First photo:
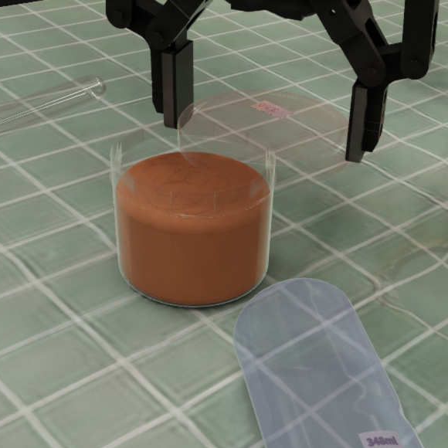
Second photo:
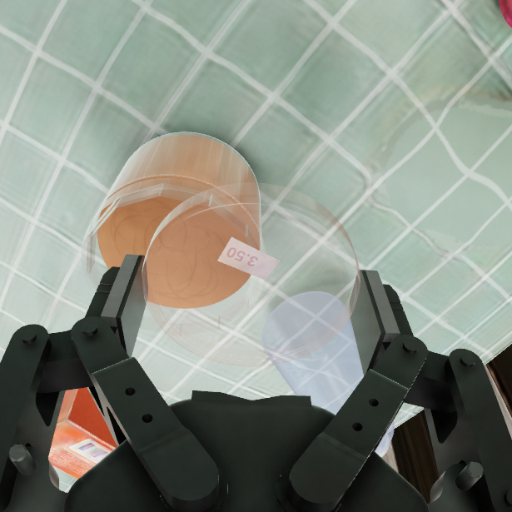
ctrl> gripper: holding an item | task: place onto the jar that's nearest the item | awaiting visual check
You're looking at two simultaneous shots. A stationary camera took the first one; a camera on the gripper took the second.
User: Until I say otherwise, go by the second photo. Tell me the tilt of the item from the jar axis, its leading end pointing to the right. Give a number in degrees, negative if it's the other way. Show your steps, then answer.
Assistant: Leading end at [251, 278]
10 mm back along its center line: [250, 295]
If it were straight, that would be at [251, 295]
The difference has a component of 0.5 px to the left
At about 2.68 px/mm, that's 0.5 / 2.68 = 0.2 mm
Its rear end leans asin(0.2 / 10) = 1° that way, so its leading end points to the right
Answer: 1
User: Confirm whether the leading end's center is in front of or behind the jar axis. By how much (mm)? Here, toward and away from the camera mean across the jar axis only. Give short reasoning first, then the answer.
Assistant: The second photo: leading end at [251, 278], jar at [170, 273]
The first photo: leading end at [265, 144], jar at [194, 153]
Let g be the gap along the axis, d the offset away from the second photo's camera, and s the offset to the right in the second photo
s ≈ 32.5 mm
In the second photo it looks -5.3 mm out along the axis: 0.63 g + 0.77 d - 0.11 s = -5.3
In the first photo it looks 5.5 mm out along the axis: 0.88 g - 0.42 d - 0.2 s = 5.5
Solving: g = 9.0 mm, d = -9.6 mm
Answer: in front, 9.6 mm
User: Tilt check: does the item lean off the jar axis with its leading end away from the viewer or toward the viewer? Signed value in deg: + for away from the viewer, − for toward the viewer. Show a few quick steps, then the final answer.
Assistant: If it were straight, the item would be seen about 39° from end-on
It's seen about 38° from end-on
Its rear end leans 39 - 38 = 1° toward the viewer, so its leading end points away from the viewer
Answer: 1
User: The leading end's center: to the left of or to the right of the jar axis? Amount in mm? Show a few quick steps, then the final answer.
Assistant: Leading end at [251, 278], jar at [170, 273]
Gap along the axis ≈ 8.9 mm
Pushed straight on, it lands at [250, 265]
Its miss has a component of 79.0 px to the right
Scale that way ≈ 2.43 px/mm
Offset = 79.0 / 2.43 = 32.5 mm
Answer: right, 32.5 mm
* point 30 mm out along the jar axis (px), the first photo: [194, 95]
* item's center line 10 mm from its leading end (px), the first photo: [266, 125]
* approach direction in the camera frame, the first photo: [-0.12, 0.79, 0.60]
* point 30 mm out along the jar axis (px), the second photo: [159, 324]
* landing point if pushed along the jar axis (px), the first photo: [264, 160]
